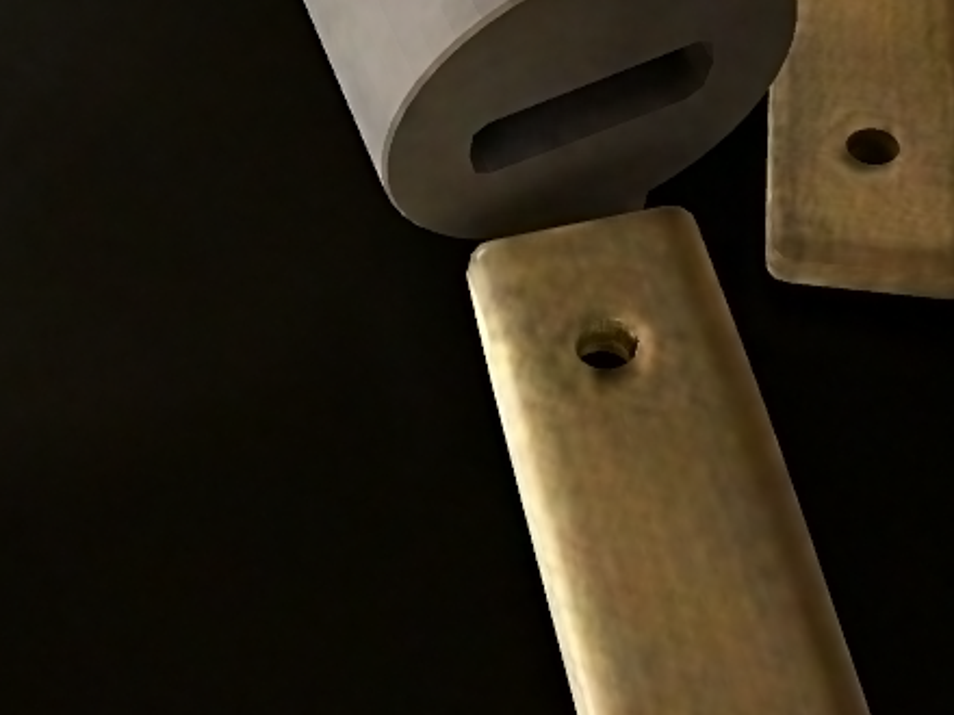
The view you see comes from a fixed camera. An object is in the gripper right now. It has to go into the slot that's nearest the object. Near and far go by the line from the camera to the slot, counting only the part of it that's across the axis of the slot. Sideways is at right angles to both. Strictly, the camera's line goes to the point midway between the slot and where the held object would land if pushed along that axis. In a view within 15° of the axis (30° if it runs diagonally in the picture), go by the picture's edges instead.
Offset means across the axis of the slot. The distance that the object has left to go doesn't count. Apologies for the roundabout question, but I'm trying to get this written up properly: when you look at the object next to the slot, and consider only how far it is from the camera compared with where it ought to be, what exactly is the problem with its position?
It's too far from the camera
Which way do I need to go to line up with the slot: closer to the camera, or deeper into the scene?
Closer to the camera.
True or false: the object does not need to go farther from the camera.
True
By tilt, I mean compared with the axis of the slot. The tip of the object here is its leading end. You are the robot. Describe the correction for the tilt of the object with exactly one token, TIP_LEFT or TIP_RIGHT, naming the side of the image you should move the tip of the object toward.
TIP_LEFT
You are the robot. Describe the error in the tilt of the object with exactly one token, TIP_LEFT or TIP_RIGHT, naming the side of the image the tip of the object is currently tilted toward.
TIP_RIGHT
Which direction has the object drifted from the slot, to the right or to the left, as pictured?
It has drifted to the left.
